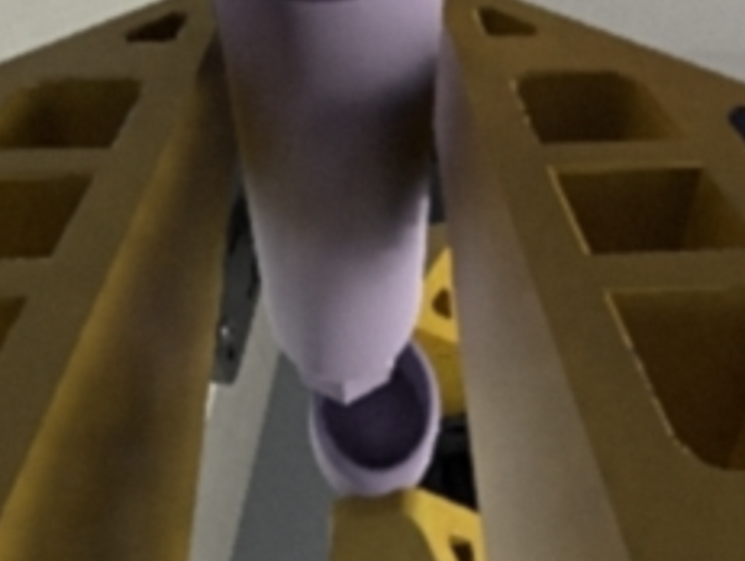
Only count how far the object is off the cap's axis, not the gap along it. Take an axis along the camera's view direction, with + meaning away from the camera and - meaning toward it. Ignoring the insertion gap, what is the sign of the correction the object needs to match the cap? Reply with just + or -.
+

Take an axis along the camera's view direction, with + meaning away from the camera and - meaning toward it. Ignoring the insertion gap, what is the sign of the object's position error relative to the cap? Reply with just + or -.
-

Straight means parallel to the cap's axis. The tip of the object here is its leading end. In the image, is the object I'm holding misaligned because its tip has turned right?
Yes

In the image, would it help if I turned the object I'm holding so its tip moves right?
No

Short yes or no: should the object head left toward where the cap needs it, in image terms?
No

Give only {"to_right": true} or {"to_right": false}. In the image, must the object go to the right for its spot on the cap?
{"to_right": true}

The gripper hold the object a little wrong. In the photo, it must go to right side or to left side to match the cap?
Right side
